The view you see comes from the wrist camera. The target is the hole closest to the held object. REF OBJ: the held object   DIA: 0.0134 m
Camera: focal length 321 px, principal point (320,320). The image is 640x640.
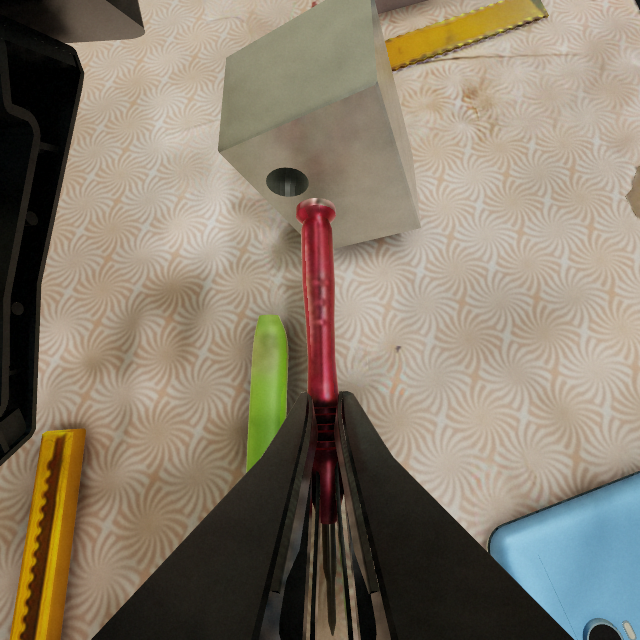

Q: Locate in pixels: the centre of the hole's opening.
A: (287,183)
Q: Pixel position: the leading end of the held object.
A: (315,207)
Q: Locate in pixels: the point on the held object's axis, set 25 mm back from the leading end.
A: (318,276)
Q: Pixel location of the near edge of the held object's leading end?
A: (316,195)
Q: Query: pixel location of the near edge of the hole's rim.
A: (286,167)
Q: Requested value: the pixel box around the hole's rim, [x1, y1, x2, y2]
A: [265, 167, 308, 196]
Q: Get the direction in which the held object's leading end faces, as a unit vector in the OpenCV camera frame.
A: [-0.04, -0.97, 0.23]
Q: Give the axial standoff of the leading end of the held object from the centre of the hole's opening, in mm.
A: 8.1
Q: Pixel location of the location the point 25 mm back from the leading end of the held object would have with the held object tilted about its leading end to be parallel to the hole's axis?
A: (316,274)
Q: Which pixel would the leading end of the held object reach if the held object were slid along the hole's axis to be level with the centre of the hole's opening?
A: (315,187)
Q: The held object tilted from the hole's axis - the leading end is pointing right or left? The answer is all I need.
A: left
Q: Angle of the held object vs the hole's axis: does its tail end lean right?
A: yes
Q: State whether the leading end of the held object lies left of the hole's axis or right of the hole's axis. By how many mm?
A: 9.6 mm right
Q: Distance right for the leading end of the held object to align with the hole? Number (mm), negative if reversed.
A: -9.6
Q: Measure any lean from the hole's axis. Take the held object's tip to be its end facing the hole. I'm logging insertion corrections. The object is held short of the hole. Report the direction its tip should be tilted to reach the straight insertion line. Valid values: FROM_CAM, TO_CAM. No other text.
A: FROM_CAM
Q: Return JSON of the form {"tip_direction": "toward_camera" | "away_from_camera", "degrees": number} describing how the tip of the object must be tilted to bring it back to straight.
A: {"tip_direction": "away_from_camera", "degrees": 2.7}
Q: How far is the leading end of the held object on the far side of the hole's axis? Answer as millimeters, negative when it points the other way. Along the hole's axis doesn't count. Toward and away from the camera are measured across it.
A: 1.6
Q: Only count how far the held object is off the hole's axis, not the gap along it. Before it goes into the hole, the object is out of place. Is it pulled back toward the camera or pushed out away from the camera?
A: Pushed out
